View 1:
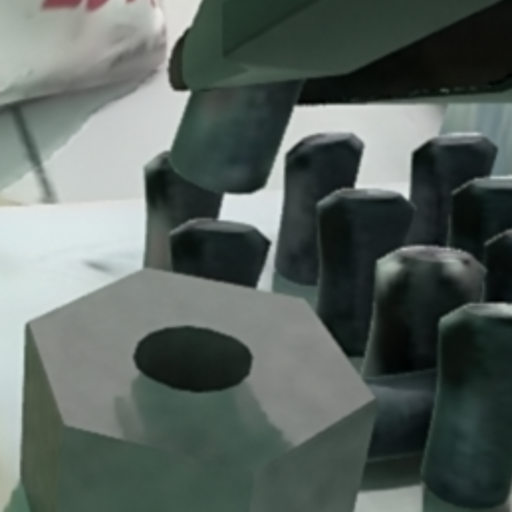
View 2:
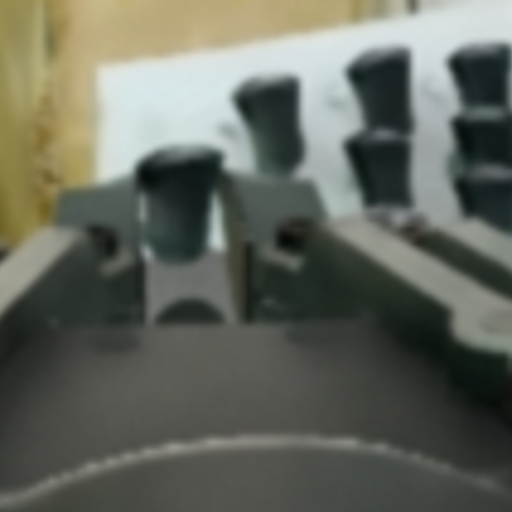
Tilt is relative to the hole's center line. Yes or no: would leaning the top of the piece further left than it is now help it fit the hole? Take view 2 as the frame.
yes

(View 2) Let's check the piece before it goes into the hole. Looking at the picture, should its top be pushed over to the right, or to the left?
Left

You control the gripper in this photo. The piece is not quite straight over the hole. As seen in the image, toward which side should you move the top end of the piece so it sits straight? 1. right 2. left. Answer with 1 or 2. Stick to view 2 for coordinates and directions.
2

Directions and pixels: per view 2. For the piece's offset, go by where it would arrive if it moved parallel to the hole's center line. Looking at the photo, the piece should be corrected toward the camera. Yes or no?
Yes

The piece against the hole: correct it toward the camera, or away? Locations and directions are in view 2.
toward the camera

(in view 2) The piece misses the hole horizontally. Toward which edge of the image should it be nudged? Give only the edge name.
left

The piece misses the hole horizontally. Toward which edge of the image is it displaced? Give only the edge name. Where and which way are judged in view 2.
right

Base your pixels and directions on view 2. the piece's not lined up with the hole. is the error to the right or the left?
to the right

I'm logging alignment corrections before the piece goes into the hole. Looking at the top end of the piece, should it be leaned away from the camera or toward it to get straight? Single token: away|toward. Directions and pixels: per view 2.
away

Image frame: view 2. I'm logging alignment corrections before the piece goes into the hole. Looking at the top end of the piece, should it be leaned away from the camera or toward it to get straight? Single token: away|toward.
away
